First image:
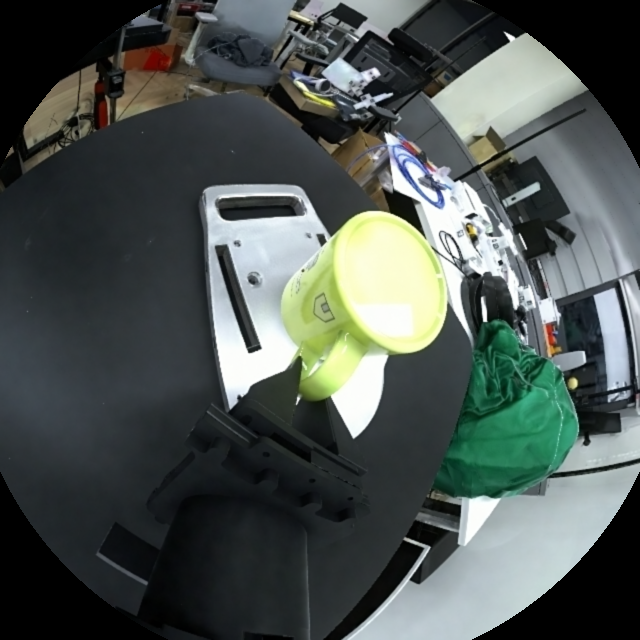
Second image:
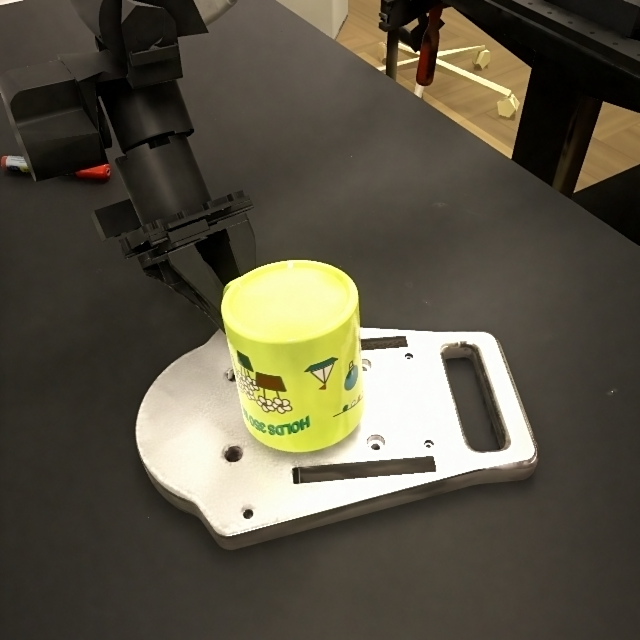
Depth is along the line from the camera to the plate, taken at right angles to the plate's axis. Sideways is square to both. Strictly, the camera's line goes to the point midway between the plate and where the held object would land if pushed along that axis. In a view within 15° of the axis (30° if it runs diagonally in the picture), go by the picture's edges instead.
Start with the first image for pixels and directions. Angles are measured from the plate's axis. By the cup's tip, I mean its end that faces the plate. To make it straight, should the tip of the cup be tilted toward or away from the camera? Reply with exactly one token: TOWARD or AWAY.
TOWARD
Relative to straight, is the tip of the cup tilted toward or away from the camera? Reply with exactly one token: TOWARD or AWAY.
AWAY
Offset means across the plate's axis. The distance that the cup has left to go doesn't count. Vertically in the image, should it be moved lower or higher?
Higher
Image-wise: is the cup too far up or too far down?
Too far down
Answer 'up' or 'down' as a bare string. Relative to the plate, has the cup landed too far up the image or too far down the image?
down
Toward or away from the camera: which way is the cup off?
Away from the camera
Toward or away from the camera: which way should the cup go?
Toward the camera
